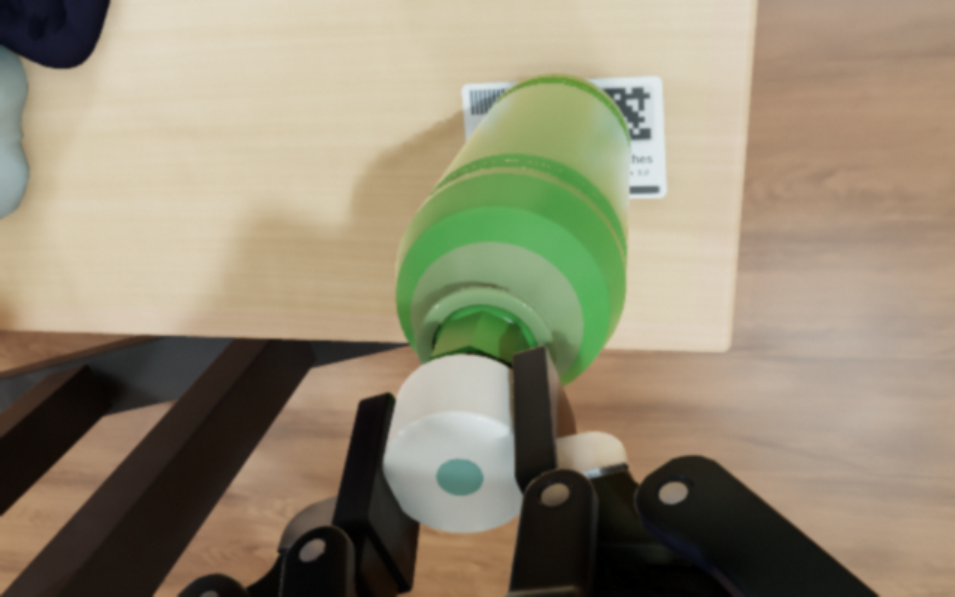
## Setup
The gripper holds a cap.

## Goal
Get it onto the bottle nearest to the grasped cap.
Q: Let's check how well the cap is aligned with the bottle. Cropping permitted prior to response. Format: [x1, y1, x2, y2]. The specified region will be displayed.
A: [310, 310, 540, 540]
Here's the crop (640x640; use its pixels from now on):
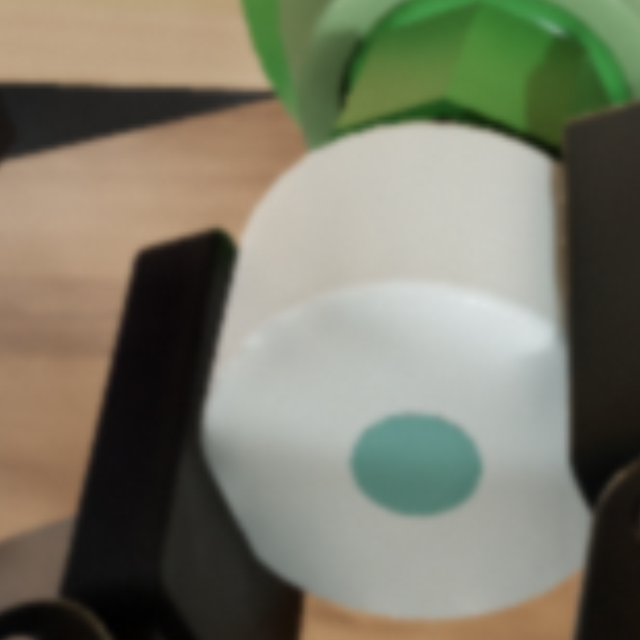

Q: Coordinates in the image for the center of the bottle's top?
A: (447, 236)

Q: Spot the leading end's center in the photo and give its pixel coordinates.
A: (433, 282)

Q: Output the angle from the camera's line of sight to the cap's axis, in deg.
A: 36.9

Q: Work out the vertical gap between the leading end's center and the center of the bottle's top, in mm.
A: 6.1

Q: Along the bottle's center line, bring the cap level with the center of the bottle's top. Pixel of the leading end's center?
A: (448, 239)

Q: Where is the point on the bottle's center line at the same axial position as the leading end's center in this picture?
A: (433, 279)

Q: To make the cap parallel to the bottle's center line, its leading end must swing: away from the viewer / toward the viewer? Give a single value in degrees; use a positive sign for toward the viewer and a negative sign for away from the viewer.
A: -0.7

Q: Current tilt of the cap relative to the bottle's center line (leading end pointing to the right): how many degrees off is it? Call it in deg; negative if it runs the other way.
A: -8.0

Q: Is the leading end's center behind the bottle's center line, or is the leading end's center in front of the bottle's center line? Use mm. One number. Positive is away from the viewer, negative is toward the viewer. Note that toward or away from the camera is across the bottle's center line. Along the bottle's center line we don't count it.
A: 0.3
